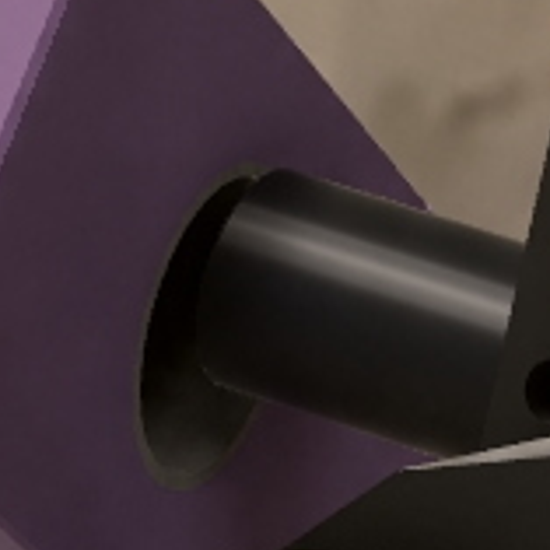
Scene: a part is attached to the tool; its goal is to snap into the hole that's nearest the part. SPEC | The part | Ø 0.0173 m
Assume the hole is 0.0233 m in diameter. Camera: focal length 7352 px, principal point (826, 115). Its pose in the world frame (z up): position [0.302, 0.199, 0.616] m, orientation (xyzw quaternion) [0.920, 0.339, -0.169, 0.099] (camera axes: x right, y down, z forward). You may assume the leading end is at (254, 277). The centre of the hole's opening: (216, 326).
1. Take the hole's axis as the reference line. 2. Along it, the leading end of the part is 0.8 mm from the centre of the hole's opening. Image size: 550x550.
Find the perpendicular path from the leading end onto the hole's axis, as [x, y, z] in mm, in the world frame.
[1.8, -3.3, 3.2]
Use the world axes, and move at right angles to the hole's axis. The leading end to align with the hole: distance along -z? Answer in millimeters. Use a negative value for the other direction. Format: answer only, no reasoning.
-3
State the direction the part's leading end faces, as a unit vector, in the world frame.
[-0.90, -0.43, -0.03]
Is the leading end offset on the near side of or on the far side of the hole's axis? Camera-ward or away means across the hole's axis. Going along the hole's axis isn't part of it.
far side
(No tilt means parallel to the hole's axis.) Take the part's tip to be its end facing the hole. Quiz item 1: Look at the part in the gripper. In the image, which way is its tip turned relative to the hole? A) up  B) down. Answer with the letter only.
A
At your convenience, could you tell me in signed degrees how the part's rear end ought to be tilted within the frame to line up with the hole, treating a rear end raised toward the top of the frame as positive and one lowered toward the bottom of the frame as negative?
+3°
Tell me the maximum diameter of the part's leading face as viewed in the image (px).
228 px
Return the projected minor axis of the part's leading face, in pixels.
99 px
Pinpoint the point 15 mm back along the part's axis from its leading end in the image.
(425, 332)
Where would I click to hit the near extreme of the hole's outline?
(151, 309)
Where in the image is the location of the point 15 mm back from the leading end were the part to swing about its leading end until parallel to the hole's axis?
(429, 323)
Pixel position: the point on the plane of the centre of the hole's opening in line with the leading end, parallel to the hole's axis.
(244, 274)
